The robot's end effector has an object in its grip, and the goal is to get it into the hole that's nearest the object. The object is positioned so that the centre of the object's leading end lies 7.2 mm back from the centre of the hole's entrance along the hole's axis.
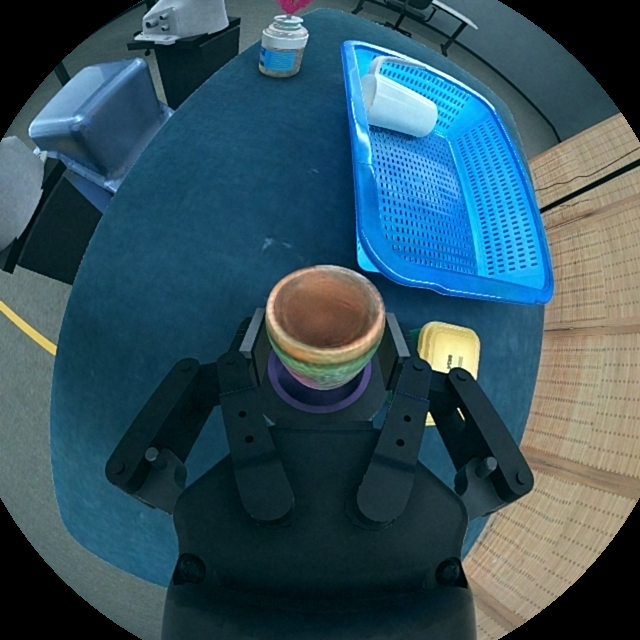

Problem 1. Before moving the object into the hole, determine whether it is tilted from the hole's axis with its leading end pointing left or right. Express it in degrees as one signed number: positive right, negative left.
+1

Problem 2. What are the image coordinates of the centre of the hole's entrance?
[319, 362]

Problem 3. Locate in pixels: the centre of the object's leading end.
[323, 358]

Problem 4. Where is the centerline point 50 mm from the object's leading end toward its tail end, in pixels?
[325, 305]

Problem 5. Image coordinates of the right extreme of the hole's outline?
[364, 364]

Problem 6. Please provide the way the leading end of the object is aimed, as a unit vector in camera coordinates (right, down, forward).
[-0.01, 0.62, 0.78]

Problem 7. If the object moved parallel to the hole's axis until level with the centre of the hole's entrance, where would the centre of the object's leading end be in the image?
[323, 363]

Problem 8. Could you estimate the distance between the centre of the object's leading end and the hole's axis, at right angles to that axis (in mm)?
2.4 mm
